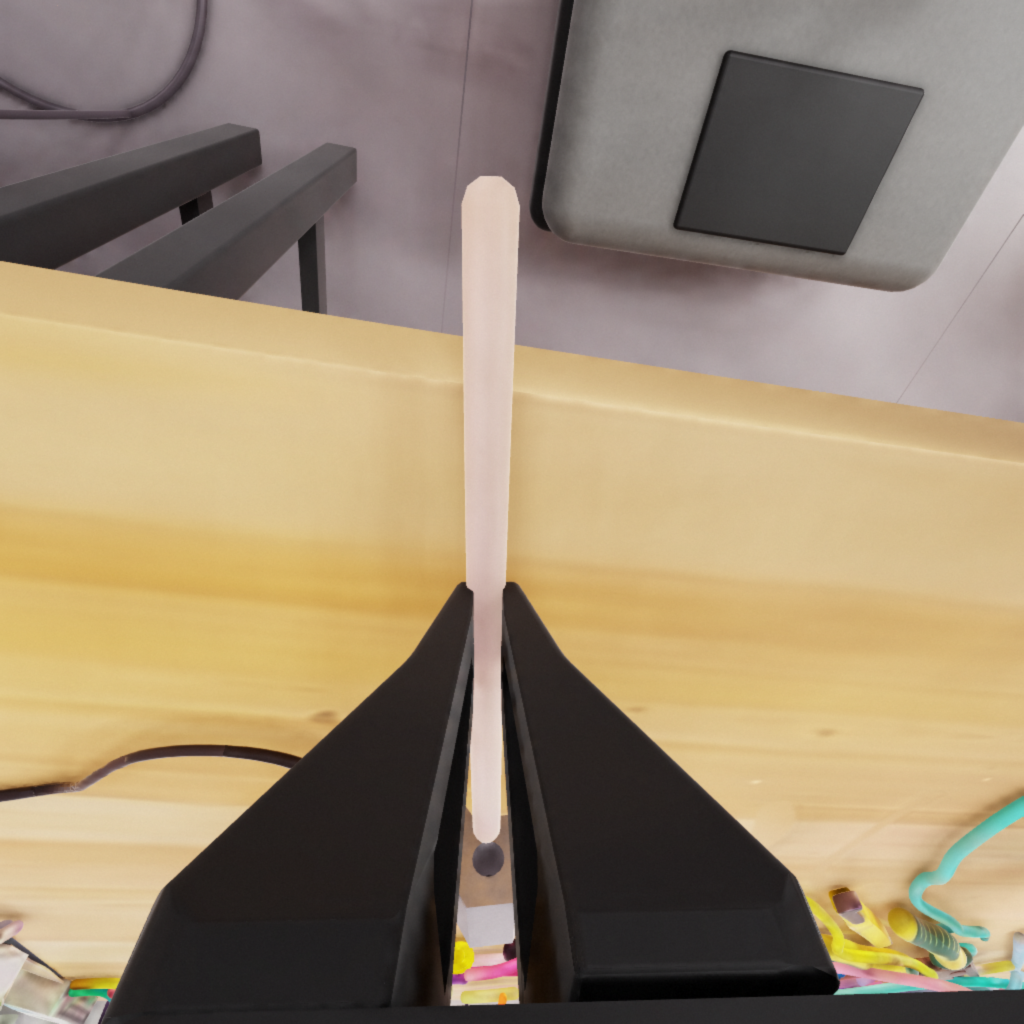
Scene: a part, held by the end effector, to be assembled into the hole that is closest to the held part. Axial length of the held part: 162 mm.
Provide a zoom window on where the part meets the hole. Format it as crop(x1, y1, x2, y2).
crop(430, 780, 560, 910)
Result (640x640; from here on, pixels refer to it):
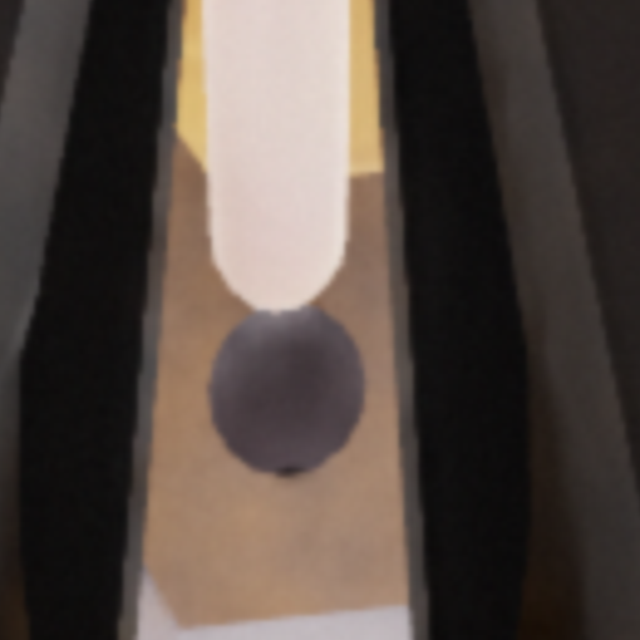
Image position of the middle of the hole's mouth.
(287, 387)
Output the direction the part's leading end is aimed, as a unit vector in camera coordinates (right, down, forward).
[-0.03, 0.84, 0.54]
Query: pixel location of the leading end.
(278, 267)
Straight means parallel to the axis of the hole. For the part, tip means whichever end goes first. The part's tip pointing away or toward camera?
toward
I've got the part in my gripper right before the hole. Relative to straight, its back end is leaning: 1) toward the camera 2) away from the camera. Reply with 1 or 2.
2
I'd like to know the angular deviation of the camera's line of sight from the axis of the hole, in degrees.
19 degrees
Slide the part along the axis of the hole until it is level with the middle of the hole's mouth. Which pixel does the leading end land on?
(279, 343)
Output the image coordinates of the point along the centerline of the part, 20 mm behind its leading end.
(279, 74)
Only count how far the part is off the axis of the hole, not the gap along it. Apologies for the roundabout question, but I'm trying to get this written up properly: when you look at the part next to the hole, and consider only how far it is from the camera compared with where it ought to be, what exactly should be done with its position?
Move it closer to the camera
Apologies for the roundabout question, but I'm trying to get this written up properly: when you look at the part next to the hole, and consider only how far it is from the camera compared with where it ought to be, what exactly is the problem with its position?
It's too far from the camera
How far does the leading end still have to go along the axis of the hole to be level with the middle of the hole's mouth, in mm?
11.5 mm
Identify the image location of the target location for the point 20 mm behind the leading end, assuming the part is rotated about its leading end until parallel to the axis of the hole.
(275, 116)
